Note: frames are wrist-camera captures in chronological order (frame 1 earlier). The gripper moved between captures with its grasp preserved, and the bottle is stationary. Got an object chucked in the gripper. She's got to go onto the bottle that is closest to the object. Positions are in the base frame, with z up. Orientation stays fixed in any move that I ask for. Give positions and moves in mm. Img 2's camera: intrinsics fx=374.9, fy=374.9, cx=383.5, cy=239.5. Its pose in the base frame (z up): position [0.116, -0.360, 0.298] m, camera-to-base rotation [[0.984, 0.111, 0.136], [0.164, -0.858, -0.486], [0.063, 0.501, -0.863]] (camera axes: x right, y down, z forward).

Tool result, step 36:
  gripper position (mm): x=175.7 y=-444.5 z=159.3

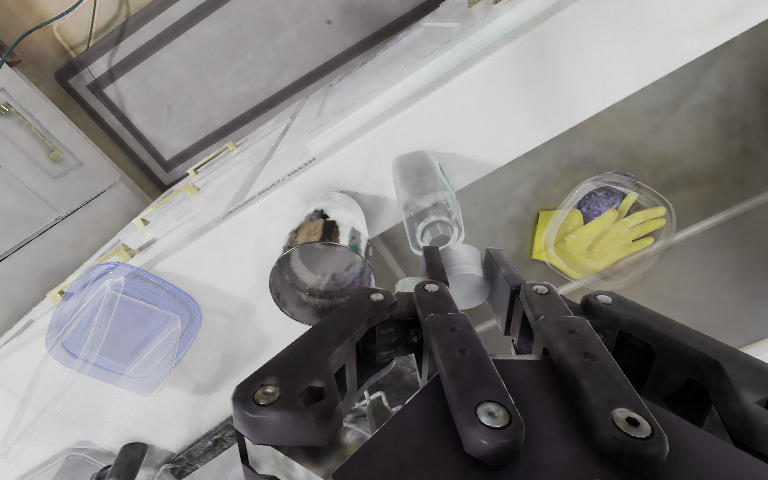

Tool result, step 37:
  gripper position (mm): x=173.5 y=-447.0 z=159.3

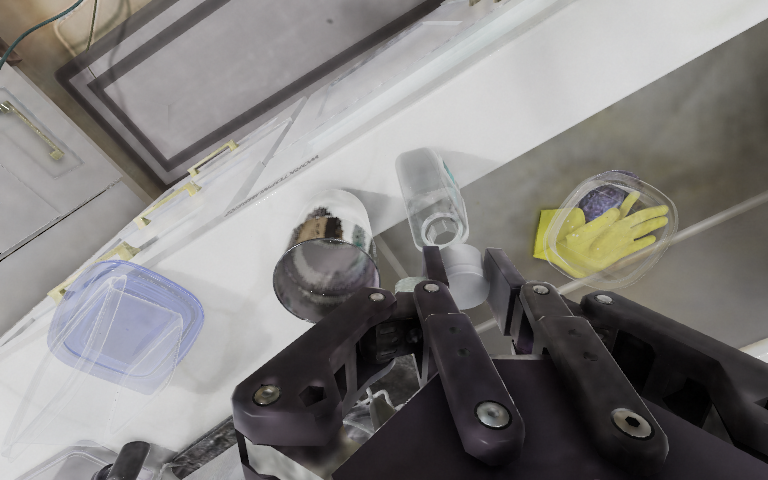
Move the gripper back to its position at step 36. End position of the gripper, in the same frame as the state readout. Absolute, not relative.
x=175.7 y=-444.5 z=159.3
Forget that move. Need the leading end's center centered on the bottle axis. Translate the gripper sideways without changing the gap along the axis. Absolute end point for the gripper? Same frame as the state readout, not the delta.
x=177.7 y=-455.5 z=159.3
